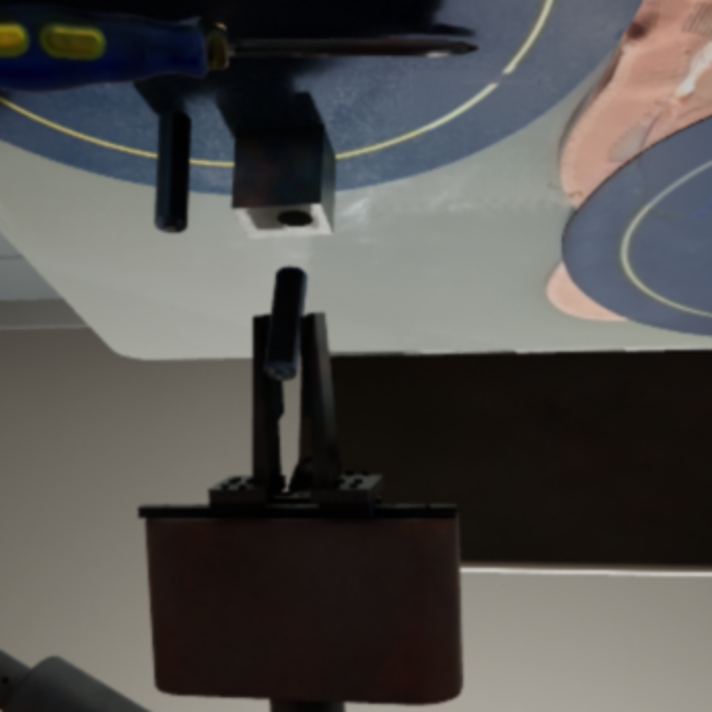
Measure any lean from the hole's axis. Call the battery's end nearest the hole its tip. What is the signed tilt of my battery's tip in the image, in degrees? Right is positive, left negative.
4°
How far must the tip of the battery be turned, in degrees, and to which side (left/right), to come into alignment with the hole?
4 degrees, left
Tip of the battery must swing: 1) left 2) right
1
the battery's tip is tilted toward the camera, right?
no
